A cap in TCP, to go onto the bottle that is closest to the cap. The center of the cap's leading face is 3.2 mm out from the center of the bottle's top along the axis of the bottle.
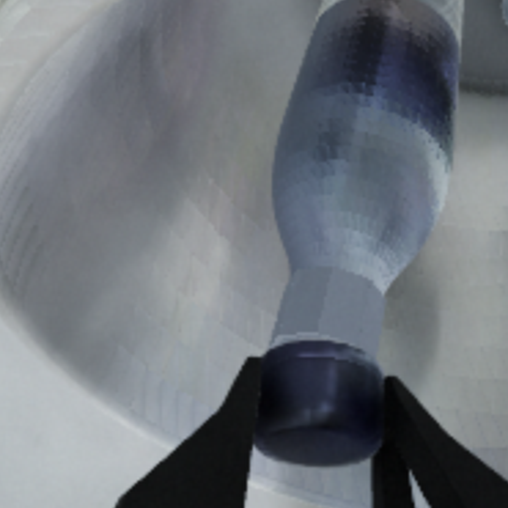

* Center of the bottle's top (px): (321, 357)
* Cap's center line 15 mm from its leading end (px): (316, 417)
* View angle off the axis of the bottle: 66 degrees
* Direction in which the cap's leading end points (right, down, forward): [0.06, -0.64, 0.77]
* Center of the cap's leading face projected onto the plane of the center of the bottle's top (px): (321, 357)
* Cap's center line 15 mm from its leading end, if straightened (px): (307, 418)
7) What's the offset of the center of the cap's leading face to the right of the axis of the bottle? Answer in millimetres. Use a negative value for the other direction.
0.2
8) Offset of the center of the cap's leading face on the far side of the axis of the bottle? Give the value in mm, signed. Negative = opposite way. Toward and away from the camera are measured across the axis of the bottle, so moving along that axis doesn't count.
0.0
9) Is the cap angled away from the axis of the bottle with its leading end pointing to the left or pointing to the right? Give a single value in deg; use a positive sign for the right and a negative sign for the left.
-8
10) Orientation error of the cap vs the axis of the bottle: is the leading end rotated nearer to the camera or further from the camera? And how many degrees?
7 degrees further
